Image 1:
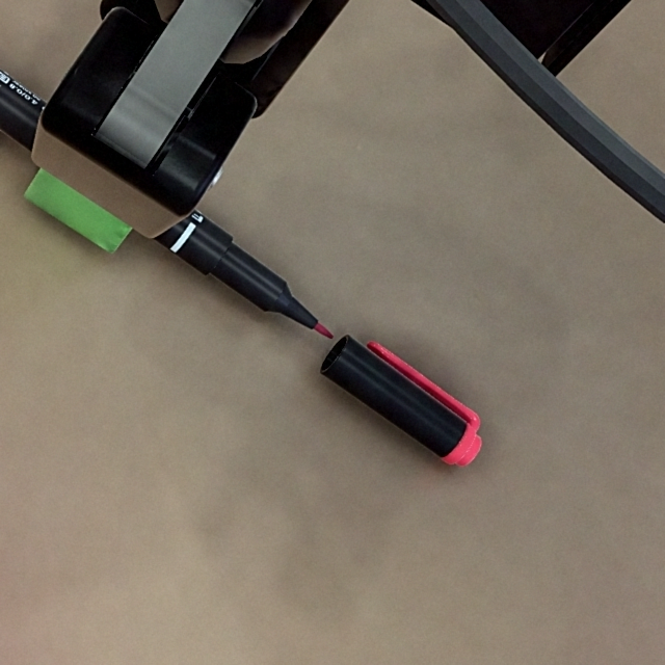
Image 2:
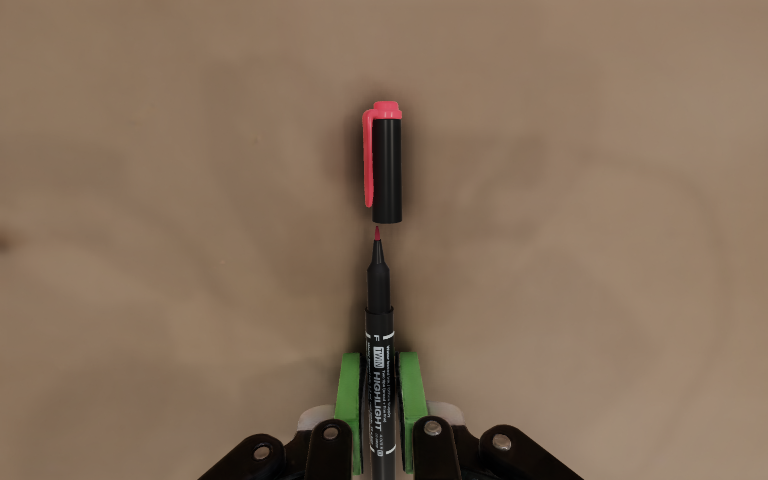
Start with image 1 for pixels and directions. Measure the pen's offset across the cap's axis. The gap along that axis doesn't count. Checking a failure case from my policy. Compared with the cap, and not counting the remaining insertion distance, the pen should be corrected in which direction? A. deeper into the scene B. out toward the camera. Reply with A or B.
B
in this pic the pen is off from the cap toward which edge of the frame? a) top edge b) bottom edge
a
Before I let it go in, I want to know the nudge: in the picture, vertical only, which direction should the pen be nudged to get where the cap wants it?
Down
